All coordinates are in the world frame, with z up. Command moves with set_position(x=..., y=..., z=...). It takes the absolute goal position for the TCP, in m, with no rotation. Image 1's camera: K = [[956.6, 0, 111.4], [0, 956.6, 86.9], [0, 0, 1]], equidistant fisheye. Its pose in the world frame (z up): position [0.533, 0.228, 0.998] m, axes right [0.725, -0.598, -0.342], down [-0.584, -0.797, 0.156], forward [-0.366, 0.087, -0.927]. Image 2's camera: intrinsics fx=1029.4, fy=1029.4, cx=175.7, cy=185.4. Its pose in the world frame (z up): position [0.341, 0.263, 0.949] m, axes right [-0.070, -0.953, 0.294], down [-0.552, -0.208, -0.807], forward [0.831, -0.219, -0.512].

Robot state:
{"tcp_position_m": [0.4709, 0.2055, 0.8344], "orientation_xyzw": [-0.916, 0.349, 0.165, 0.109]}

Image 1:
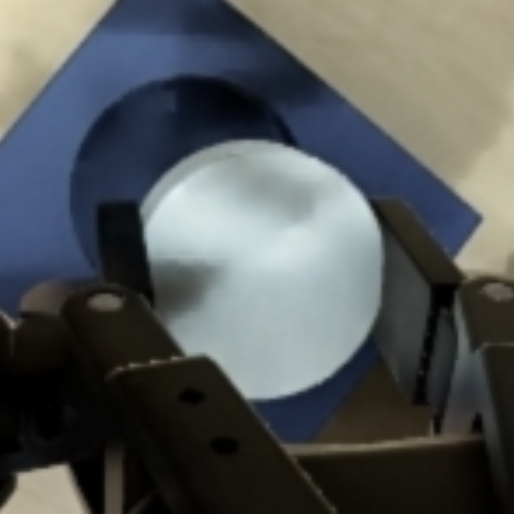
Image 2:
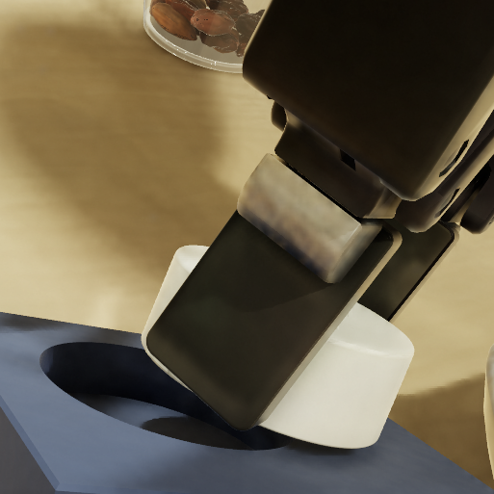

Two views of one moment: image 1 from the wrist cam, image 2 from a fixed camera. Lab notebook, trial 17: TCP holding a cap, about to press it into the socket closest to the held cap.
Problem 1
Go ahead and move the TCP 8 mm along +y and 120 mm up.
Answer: set_position(x=0.4709, y=0.2135, z=0.9544)
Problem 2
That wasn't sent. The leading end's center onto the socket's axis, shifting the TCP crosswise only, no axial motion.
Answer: set_position(x=0.4703, y=0.2208, z=0.8354)
